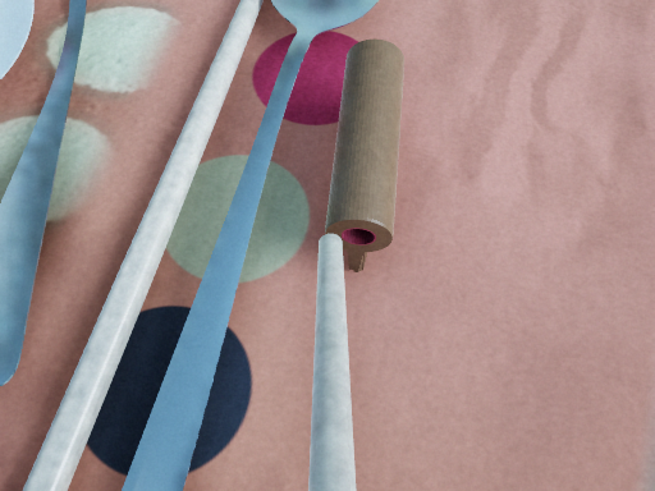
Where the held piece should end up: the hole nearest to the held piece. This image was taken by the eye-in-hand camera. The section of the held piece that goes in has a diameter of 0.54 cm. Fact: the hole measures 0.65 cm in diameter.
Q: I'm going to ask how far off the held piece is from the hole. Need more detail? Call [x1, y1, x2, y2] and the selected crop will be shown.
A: [200, 140, 450, 390]
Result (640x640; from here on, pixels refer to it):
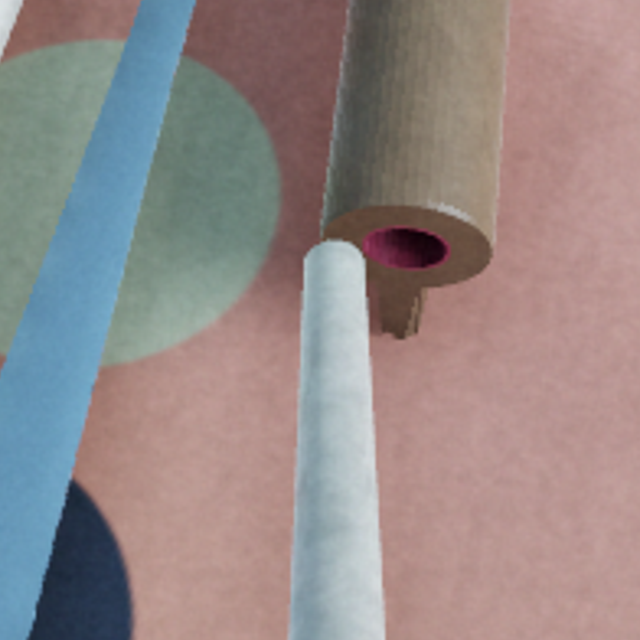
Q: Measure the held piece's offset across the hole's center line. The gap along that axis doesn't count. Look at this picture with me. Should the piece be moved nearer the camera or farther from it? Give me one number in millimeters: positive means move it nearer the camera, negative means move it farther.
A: -5 mm
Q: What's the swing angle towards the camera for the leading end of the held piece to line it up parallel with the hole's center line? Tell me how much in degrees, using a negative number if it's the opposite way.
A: 29
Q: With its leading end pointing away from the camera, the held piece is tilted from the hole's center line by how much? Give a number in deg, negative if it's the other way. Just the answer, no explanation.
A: 29
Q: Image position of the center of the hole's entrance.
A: [406, 248]
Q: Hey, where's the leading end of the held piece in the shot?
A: [334, 259]
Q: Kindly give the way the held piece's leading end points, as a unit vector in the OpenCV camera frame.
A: [0.00, -0.55, 0.83]
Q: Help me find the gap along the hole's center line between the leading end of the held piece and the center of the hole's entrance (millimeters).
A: 4 mm
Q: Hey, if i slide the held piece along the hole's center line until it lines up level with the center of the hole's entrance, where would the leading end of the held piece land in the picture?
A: [339, 211]
